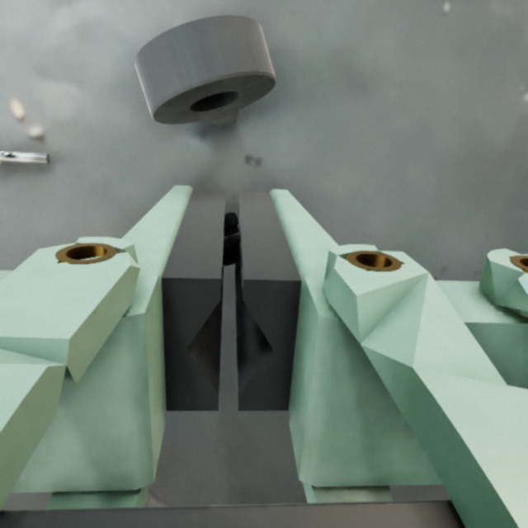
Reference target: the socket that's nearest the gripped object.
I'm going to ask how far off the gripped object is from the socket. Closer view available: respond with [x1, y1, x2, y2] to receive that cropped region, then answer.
[90, 50, 360, 320]
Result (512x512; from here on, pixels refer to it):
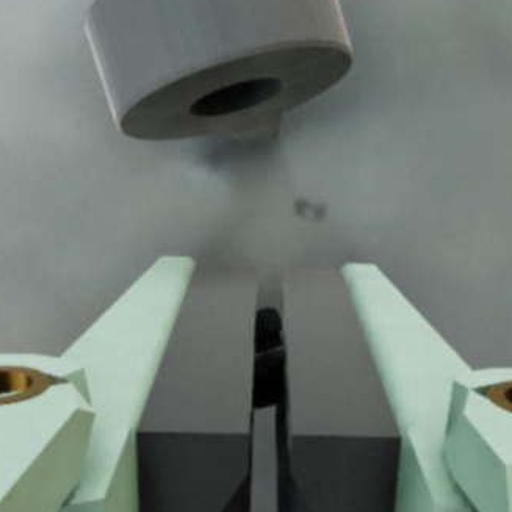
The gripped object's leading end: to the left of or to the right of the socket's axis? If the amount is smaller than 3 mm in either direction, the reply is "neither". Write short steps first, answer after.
Leading end at (255, 311), socket at (237, 98)
Gap along the axis ≈ 25.2 mm
Pushed straight in, it lands at (193, 106)
Its miss has a component of 44.5 px to the left
Scale that way ≈ 8.35 px/mm
Offset = 44.5 / 8.35 = 5.3 mm
So: Left
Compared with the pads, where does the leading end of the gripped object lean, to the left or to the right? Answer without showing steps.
Left
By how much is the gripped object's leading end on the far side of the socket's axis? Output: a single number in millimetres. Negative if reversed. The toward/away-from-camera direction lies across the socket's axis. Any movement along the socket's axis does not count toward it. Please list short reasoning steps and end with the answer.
Leading end at (255, 311), socket at (237, 98)
Gap along the axis ≈ 25.2 mm
Pushed straight in, it lands at (193, 106)
Its miss has a component of 4.6 px nearer to the camera
Scale that way ≈ 2.28 px/mm
Offset = 4.6 / 2.28 = 2.0 mm
So: -2.0
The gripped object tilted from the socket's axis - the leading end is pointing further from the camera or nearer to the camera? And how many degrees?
Further, 2°
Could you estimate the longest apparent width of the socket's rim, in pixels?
99 px
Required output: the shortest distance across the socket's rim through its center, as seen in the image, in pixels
27 px
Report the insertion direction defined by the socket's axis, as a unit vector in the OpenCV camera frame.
[-0.28, -0.95, -0.12]
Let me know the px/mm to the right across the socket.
8.2
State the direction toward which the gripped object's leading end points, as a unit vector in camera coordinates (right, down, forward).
[-0.30, -0.95, -0.09]
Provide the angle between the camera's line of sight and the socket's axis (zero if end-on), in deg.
75°
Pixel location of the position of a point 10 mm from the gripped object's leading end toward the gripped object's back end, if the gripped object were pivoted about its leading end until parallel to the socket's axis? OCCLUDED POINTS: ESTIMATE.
(279, 389)
